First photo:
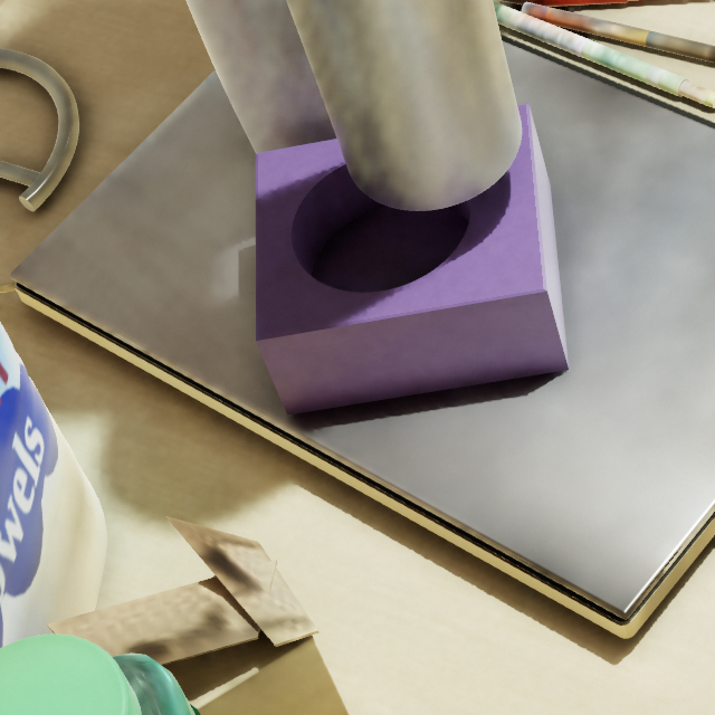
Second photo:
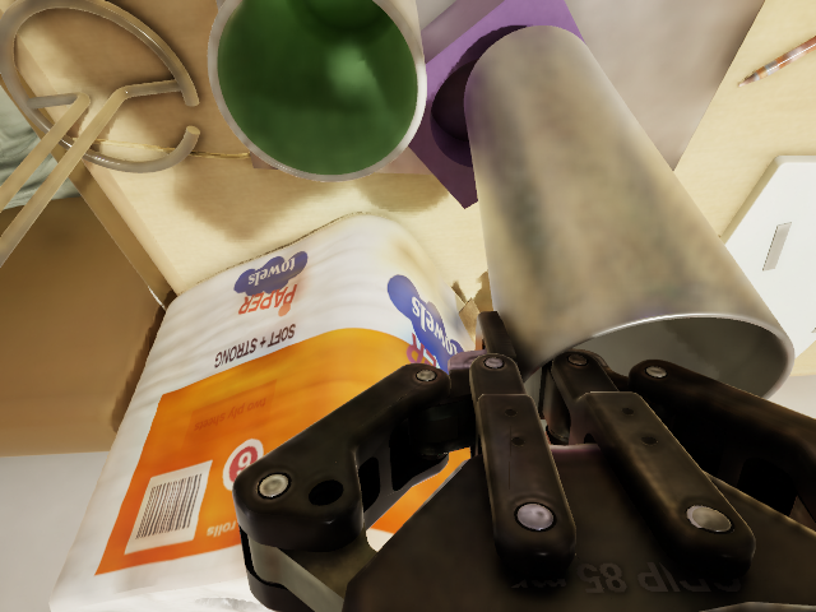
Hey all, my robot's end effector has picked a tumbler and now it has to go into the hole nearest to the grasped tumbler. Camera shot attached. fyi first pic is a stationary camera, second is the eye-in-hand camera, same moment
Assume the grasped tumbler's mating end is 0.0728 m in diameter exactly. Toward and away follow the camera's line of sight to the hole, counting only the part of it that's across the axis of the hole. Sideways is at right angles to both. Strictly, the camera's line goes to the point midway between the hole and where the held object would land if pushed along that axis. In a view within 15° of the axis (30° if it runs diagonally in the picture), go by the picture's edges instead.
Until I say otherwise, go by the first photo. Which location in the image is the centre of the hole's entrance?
(380, 220)
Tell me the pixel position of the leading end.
(434, 146)
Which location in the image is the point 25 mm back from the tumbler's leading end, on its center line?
(422, 103)
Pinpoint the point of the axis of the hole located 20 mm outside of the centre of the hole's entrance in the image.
(369, 188)
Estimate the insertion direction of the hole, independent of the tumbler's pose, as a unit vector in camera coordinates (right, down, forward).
[0.23, 0.61, 0.76]
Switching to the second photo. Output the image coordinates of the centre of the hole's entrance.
(489, 117)
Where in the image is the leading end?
(528, 94)
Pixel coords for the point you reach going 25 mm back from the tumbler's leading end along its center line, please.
(536, 117)
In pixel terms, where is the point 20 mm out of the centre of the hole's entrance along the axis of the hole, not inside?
(493, 134)
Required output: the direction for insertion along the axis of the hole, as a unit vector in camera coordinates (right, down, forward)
[-0.02, -0.76, 0.64]
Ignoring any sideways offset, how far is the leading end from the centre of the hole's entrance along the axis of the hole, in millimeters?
25.0 mm
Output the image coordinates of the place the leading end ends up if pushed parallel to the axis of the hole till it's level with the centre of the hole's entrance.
(520, 73)
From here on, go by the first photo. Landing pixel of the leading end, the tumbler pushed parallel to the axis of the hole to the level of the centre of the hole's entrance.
(447, 187)
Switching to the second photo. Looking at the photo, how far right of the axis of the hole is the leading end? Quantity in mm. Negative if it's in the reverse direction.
24.6
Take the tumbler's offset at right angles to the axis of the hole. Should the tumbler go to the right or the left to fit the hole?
It should go to the left.
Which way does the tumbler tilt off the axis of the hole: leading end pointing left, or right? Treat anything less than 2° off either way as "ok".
ok
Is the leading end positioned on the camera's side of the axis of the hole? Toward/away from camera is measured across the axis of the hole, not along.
yes
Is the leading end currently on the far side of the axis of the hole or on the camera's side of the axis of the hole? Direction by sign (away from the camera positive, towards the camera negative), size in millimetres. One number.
-18.7
